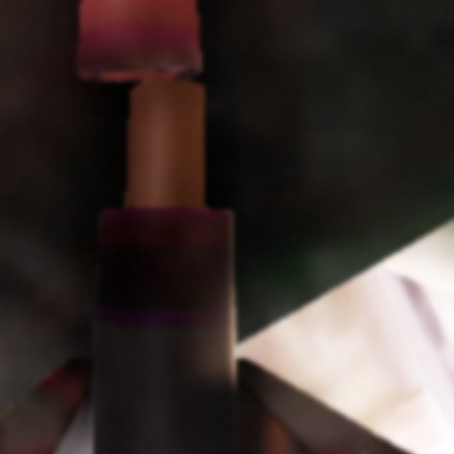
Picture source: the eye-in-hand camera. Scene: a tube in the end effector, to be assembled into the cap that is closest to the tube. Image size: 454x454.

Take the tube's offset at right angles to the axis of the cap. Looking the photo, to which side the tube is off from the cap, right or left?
Right
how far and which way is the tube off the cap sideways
4 mm right
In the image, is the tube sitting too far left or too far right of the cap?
Right
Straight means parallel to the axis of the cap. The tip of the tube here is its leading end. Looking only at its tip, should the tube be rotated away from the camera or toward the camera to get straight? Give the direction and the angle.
Toward the camera, 8°
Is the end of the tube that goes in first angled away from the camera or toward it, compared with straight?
away
